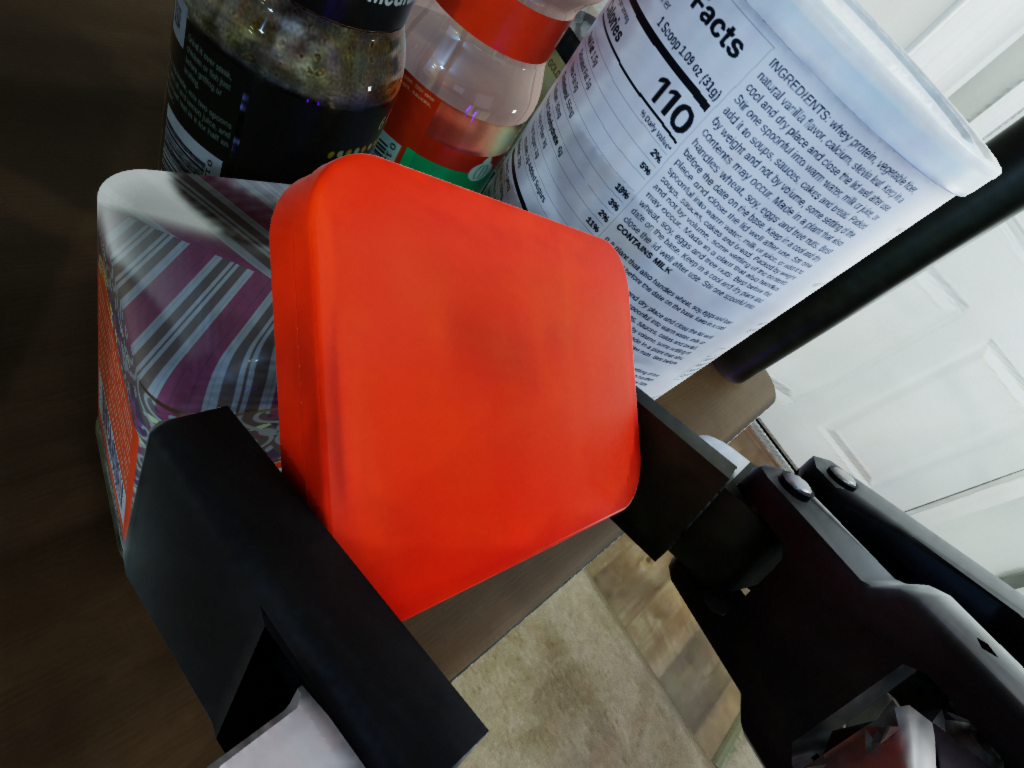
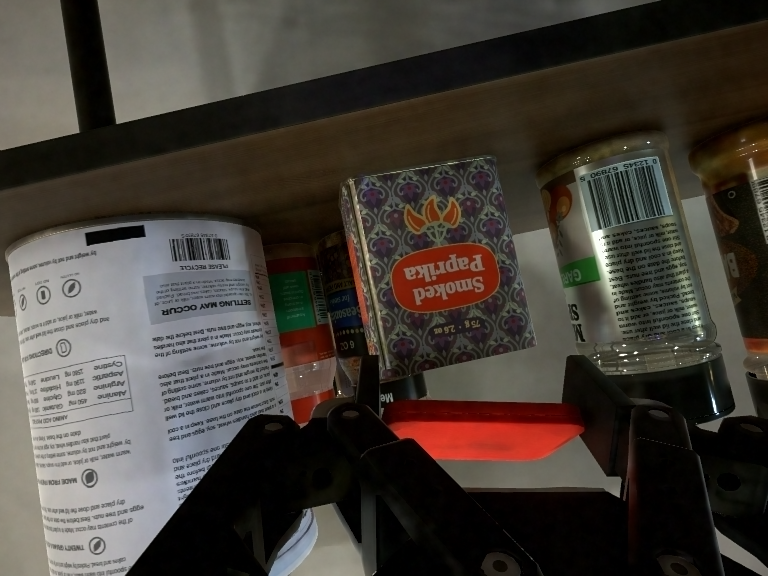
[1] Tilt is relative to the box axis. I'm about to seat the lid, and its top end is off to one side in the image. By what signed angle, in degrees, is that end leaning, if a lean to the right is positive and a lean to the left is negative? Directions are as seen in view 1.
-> 30°

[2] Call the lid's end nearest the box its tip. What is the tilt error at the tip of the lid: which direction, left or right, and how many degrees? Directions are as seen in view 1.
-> Left, 30°

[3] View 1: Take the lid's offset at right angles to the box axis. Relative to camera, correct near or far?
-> Far

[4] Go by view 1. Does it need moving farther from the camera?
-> Yes.

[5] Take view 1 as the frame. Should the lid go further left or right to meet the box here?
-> left

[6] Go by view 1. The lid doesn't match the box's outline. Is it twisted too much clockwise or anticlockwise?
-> clockwise

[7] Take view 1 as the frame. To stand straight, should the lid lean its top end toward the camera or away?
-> away

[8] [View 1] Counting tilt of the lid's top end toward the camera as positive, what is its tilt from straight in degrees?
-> 10°

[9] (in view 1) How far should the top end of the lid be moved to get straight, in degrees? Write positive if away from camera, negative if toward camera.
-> +10°
